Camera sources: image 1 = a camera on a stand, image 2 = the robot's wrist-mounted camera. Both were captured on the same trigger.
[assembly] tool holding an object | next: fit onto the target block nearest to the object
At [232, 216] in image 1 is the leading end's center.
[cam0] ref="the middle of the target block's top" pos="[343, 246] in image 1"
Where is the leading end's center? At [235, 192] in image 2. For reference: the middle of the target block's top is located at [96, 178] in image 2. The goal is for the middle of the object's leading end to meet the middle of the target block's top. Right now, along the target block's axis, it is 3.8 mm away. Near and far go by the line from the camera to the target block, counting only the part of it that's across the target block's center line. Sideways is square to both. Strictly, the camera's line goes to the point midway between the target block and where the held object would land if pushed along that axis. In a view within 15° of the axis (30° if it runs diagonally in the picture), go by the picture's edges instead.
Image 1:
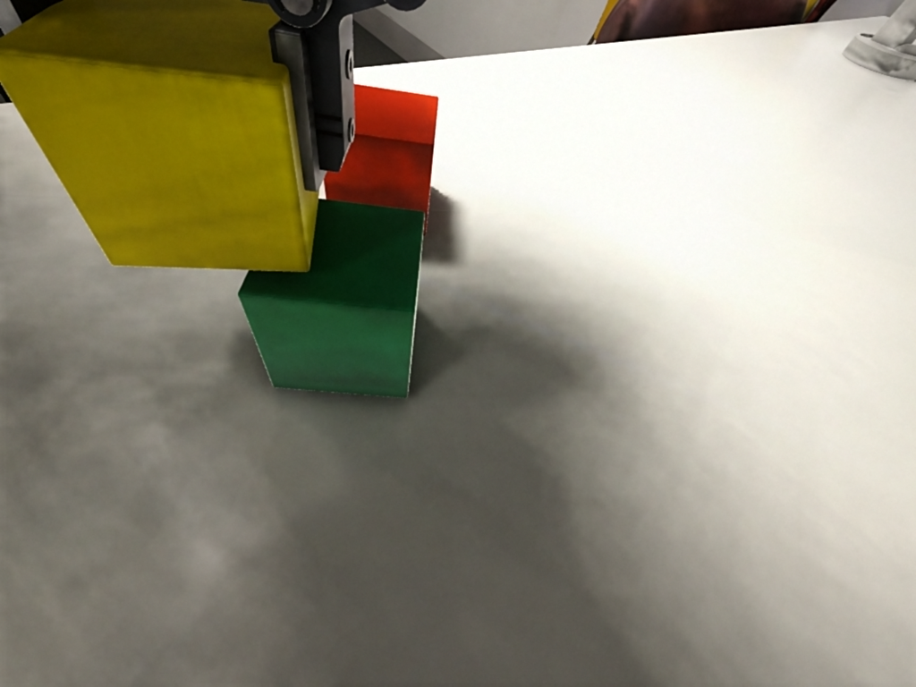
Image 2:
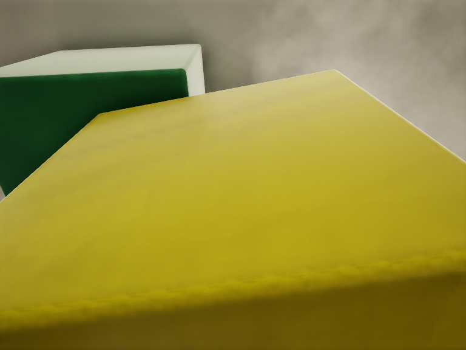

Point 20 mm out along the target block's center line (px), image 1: [337, 190]
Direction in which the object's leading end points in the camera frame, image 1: [-0.16, 0.63, 0.76]
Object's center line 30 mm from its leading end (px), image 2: [236, 297]
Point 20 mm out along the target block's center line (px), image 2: [58, 230]
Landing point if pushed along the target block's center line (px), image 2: [234, 184]
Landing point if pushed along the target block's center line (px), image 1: [235, 226]
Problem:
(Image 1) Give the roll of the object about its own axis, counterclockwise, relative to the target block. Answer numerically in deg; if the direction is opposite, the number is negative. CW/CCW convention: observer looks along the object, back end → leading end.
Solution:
8
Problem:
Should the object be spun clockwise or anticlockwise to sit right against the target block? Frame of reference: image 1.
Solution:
clockwise
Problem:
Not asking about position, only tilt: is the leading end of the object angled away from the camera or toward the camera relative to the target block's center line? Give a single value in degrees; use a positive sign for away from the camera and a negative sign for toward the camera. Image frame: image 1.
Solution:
-1
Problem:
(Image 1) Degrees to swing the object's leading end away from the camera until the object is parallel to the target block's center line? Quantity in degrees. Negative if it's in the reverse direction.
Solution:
1
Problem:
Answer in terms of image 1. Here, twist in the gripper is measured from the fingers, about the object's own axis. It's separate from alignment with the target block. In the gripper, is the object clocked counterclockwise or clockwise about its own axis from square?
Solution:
Counterclockwise
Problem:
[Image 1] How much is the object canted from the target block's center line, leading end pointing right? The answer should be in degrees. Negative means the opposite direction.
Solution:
-2
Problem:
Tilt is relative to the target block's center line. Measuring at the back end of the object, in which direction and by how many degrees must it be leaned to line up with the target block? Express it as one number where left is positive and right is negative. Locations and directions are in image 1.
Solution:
+2°
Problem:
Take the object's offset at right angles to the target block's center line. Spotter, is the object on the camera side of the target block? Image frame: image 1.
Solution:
No
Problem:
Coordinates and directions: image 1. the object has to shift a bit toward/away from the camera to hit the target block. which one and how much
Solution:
toward, 15.6 mm
